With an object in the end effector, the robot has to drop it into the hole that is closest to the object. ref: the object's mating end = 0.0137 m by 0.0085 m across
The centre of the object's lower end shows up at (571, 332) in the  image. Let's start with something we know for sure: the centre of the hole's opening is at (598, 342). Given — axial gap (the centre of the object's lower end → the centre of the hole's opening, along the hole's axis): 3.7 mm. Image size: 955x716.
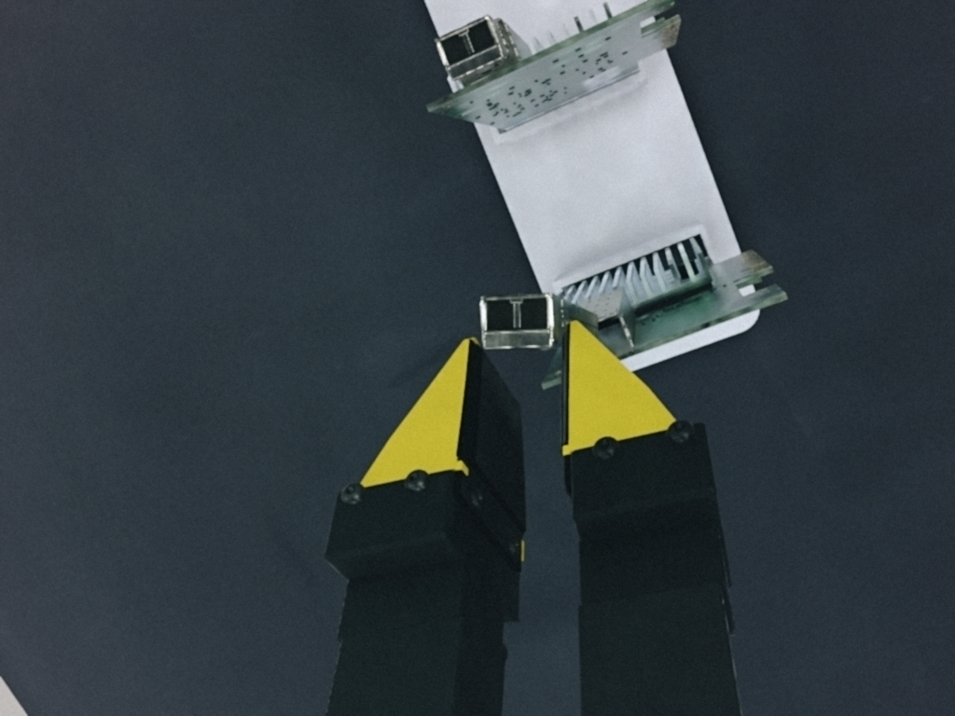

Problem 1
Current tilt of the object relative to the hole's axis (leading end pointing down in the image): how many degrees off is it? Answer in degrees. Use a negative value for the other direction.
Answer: 13
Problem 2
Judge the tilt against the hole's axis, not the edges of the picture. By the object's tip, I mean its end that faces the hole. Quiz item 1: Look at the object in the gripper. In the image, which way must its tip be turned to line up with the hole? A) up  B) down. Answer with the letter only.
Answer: A
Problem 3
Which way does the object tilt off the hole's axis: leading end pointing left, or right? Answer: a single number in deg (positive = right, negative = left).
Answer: 6
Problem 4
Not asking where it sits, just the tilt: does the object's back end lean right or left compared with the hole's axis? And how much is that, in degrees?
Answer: left, 6 deg
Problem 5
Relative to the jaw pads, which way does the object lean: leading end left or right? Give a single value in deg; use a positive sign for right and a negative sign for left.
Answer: 0
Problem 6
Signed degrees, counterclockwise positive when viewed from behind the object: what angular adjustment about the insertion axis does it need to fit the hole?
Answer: +19
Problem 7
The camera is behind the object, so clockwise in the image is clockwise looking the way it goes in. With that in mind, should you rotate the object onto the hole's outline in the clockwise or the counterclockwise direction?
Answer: Rotate it in the counterclockwise direction.
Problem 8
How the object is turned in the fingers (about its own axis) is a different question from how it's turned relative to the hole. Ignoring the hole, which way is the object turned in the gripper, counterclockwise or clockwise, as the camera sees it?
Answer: It's turned clockwise in the gripper.
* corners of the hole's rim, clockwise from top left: (564, 334), (617, 314), (632, 350), (579, 370)
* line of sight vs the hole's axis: 12 deg
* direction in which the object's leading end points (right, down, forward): [0.28, 0.02, 0.96]
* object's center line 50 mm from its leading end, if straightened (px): (549, 381)
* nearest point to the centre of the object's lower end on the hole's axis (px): (597, 345)
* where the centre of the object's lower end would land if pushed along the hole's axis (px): (572, 330)
